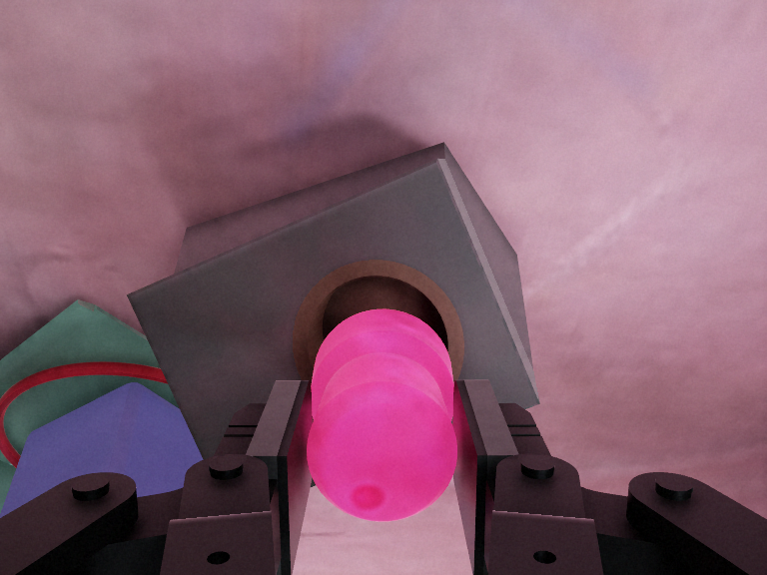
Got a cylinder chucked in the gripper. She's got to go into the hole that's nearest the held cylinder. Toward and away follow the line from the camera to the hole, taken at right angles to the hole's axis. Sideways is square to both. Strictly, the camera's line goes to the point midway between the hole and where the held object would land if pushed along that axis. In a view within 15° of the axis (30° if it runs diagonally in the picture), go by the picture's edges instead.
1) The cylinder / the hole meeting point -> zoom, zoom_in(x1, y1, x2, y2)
zoom_in(300, 210, 630, 540)
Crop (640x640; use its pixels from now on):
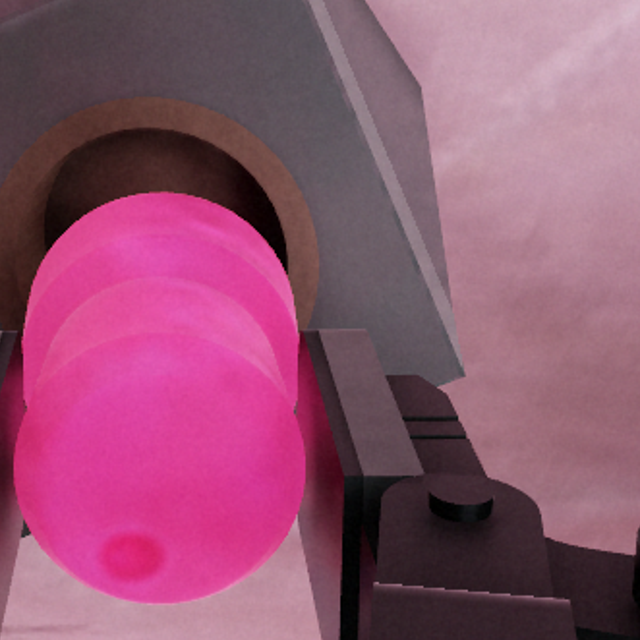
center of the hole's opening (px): (149, 264)
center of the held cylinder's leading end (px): (161, 315)
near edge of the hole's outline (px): (216, 146)
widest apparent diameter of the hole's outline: 275 px
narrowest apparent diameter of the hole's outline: 264 px
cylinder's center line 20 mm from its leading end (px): (160, 376)
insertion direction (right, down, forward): [0.14, -0.16, 0.98]
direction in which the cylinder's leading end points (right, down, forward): [0.00, -0.24, 0.97]
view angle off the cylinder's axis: 20°
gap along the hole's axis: 8 mm
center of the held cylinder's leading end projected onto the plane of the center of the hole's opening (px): (169, 298)
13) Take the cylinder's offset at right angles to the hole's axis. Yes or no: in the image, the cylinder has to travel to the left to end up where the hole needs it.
Yes
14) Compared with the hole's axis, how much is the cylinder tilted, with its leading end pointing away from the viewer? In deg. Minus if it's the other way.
0
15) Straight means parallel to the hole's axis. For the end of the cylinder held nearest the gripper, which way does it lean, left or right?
right
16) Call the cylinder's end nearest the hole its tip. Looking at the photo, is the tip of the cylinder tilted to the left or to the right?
To the left.
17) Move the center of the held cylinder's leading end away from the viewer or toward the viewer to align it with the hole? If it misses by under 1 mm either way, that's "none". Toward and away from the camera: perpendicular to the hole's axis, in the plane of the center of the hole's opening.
toward
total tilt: 9°
